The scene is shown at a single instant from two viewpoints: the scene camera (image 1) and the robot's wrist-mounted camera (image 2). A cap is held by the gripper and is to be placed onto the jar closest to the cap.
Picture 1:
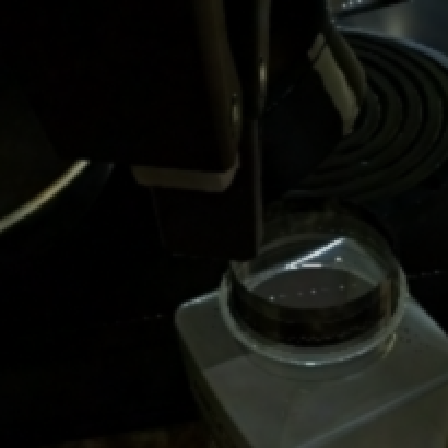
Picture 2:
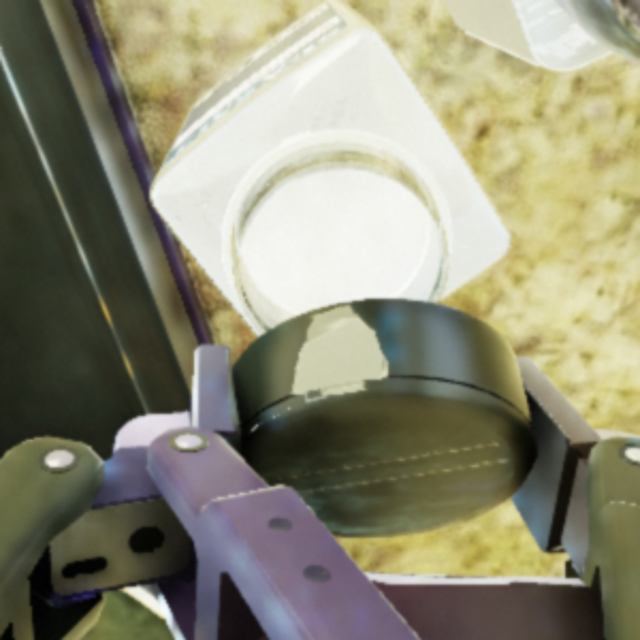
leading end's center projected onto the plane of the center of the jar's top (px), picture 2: (353, 313)
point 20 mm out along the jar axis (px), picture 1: (309, 188)
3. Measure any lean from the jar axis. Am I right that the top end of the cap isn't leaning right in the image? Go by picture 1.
Yes
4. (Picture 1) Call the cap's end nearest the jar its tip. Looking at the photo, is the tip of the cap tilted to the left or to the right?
To the right.
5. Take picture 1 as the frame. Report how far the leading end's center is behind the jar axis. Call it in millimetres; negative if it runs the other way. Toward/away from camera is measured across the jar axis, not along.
-1.8
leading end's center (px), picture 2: (369, 387)
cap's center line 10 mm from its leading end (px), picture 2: (374, 432)
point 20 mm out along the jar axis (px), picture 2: (347, 304)
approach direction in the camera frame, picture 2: [0.06, -0.43, 0.90]
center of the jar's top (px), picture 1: (311, 248)
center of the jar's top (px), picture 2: (340, 269)
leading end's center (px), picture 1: (260, 140)
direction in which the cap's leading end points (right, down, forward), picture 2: [0.02, -0.80, 0.61]
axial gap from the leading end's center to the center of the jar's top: 35.5 mm
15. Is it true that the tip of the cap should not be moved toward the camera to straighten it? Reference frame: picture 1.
Yes
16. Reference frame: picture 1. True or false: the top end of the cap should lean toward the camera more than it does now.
True
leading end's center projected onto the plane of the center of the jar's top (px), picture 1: (271, 255)
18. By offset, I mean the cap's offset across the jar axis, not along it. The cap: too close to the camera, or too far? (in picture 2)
Too far
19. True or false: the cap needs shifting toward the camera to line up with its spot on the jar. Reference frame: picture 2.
True
